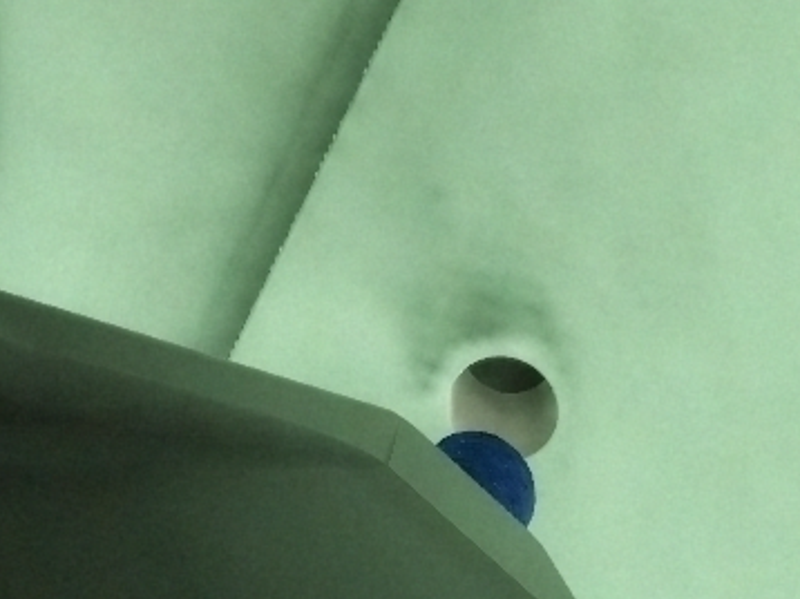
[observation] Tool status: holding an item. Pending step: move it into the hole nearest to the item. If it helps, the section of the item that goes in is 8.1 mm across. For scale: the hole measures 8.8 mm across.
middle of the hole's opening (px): [502, 409]
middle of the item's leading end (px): [476, 489]
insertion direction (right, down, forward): [0.16, -0.13, 0.98]
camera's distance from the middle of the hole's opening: 10.1 cm
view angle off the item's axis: 21 degrees
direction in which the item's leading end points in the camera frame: [0.27, 0.03, 0.96]
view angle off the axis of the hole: 24 degrees
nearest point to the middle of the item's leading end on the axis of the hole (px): [491, 507]
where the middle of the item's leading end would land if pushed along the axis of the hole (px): [489, 394]
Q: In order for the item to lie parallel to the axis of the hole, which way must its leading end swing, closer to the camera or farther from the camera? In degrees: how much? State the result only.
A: closer, 9 degrees
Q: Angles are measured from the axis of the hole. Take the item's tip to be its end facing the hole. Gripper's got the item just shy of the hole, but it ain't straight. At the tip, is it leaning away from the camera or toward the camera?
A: Away
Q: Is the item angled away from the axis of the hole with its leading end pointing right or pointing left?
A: right
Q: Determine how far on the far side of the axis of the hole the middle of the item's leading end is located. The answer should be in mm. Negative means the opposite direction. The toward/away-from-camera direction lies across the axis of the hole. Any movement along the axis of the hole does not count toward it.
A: -1.1
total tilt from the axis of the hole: 12 degrees
